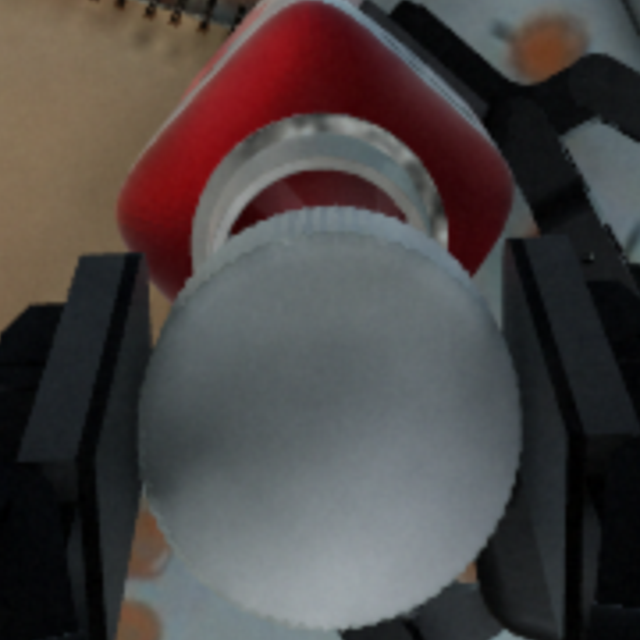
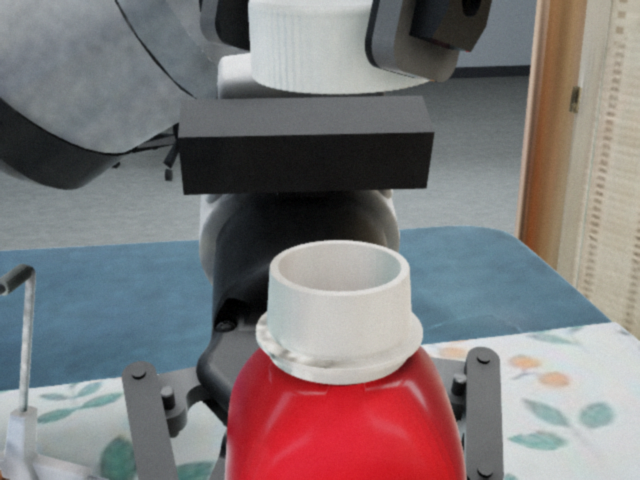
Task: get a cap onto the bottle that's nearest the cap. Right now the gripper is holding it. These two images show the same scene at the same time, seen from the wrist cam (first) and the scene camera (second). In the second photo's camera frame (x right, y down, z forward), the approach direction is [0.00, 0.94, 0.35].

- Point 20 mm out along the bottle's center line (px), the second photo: (340, 183)
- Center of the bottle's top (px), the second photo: (339, 264)
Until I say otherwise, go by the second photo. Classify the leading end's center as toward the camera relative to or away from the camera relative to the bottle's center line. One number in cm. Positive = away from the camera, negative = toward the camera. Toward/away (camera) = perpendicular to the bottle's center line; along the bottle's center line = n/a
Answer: +0.1
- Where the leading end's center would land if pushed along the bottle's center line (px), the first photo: (322, 281)
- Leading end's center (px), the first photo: (329, 386)
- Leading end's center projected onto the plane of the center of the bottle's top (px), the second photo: (343, 262)
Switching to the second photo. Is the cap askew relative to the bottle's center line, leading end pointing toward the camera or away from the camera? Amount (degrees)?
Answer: 3° away
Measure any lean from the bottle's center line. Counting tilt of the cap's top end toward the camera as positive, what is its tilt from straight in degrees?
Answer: 3°
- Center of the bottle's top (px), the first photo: (321, 270)
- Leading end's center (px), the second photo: (345, 72)
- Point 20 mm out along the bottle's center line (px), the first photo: (324, 309)
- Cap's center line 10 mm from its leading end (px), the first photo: (330, 412)
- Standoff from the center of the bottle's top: 4.5 cm
